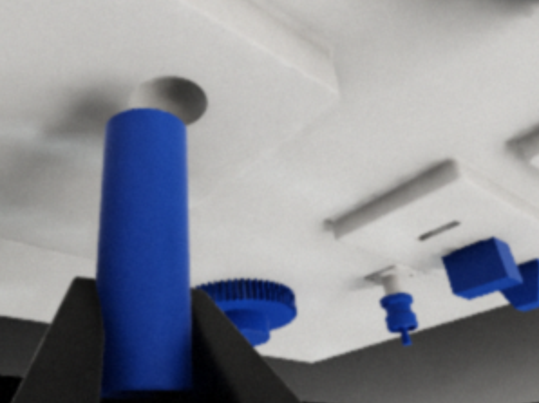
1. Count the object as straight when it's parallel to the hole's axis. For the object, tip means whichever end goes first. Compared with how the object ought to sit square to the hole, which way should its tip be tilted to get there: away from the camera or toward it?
Away from the camera
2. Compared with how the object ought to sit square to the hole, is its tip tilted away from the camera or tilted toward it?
Toward it
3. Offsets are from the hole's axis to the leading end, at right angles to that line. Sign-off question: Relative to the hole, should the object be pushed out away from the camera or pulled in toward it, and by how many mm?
Out away from the camera, 5.9 mm
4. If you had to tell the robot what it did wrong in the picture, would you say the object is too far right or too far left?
I'd say it's too far left.
